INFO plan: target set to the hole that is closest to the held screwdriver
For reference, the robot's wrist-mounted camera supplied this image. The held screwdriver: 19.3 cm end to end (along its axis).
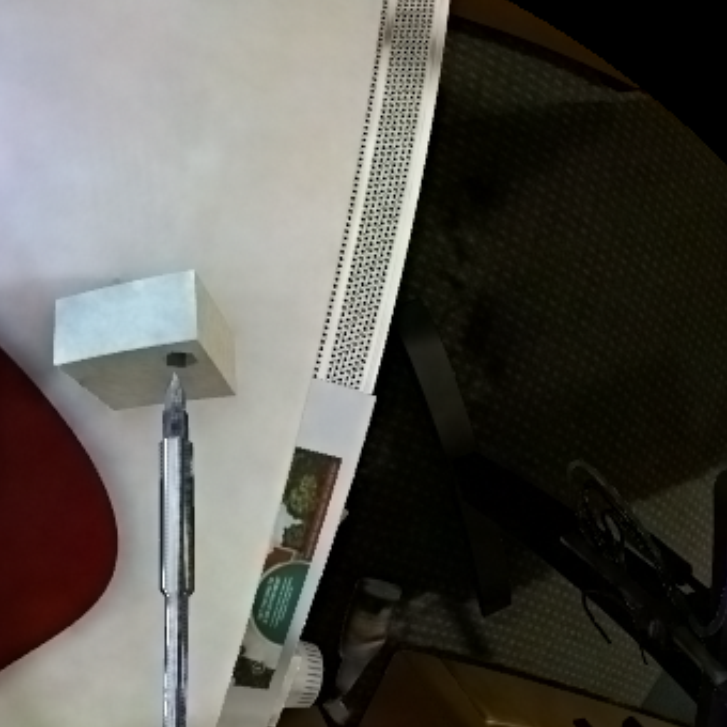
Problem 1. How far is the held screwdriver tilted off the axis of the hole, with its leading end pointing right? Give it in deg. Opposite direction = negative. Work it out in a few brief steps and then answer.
Leading end at x=174, y=374
50 mm back along its center line: x=177, y=545
If it were straight, that would be at x=175, y=545
The difference has a component of 2.2 px right
At about 3.92 px/mm, that's 2.2 / 3.92 = 0.6 mm
Its tail end leans asin(0.6 / 50) = 1° that way, so its leading end points left
So: -1

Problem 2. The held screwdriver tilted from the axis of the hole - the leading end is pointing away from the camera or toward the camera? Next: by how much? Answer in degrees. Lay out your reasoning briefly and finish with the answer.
If it were straight, the held screwdriver would be seen about 63° from end-on
It's seen about 62° from end-on
Its tail end leans 63 - 62 = 1° toward the camera, so its leading end points away from the camera
So: Away, 1°

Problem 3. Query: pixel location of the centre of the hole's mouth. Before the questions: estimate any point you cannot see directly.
x=179, y=359

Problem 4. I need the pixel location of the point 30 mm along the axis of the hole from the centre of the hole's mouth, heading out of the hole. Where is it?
x=181, y=455

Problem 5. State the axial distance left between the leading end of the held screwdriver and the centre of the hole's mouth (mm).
5.8 mm

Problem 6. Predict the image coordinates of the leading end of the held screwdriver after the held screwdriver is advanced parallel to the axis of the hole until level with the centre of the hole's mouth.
x=173, y=356

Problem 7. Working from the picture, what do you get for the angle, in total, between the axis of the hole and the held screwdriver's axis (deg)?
1°
